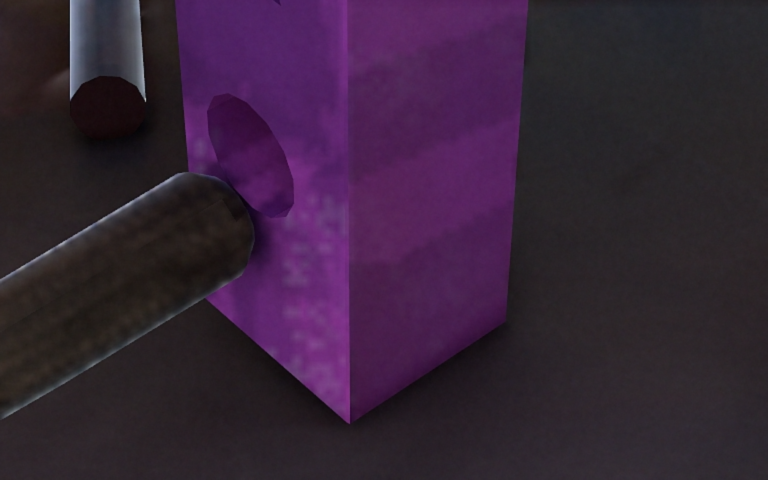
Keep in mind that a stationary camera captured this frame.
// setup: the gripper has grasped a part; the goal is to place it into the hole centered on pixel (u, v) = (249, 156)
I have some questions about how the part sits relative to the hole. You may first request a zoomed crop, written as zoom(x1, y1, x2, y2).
zoom(0, 0, 370, 370)
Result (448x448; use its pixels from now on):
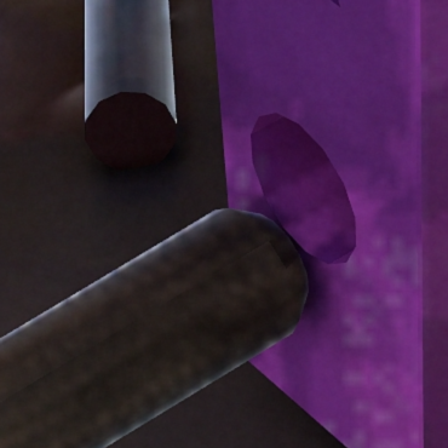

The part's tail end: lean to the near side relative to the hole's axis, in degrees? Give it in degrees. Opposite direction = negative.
-1

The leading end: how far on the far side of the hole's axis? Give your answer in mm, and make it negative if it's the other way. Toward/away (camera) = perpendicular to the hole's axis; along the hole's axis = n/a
19.2

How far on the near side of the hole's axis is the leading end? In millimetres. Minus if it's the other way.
-19.2

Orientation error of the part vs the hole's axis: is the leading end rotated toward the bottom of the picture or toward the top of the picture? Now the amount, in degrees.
1 degree up

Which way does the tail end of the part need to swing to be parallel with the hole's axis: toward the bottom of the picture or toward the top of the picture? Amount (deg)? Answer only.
1 degree up

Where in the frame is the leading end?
(277, 257)

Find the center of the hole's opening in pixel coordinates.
(302, 189)

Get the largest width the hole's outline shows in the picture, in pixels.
167

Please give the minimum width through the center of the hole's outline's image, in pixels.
75

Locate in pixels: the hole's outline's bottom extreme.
(344, 263)

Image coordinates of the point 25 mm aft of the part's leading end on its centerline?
(177, 317)

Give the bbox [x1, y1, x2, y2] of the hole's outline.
[251, 113, 355, 264]

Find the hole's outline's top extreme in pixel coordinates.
(260, 115)

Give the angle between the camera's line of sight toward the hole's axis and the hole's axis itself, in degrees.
63

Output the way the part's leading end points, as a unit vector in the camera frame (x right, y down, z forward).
[0.75, -0.48, 0.46]

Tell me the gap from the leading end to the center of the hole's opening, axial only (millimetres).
2.8

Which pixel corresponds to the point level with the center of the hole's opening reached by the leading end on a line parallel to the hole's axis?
(288, 251)

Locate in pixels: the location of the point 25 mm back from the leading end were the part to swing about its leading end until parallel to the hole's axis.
(176, 314)
